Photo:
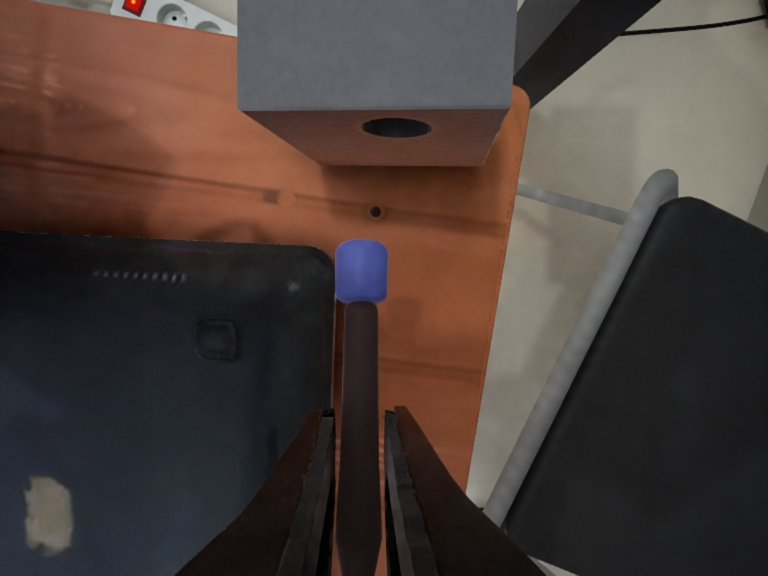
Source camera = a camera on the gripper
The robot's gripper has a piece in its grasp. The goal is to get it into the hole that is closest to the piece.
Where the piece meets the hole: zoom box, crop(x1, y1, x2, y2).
crop(250, 0, 710, 460)
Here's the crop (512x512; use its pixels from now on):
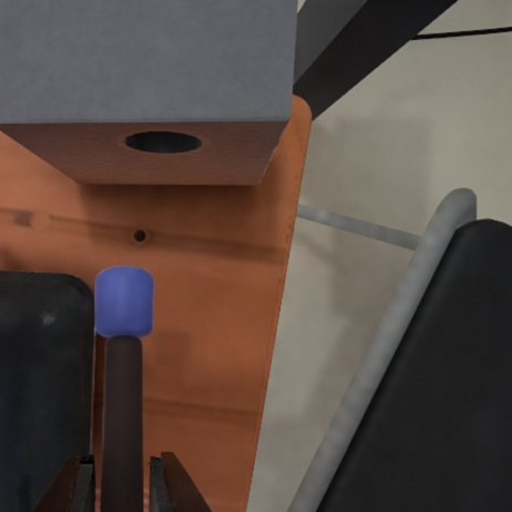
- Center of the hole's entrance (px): (162, 143)
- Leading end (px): (124, 271)
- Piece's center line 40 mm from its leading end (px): (122, 458)
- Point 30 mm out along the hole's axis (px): (157, 277)
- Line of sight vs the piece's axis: 73.9°
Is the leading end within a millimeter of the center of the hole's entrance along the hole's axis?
No
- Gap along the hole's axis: 28.9 mm
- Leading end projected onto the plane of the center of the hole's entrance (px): (129, 135)
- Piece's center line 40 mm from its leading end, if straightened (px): (119, 446)
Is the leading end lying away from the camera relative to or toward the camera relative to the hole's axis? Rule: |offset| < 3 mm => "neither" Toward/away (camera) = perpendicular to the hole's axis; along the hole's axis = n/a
Toward
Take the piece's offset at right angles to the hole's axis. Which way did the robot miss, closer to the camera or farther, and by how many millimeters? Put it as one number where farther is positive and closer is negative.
-4.5 mm
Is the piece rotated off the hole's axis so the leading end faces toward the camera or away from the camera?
Away
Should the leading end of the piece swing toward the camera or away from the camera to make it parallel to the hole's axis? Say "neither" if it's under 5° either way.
Toward
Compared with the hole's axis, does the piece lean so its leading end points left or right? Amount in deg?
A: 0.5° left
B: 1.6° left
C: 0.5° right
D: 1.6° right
B
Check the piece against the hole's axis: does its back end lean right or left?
Right
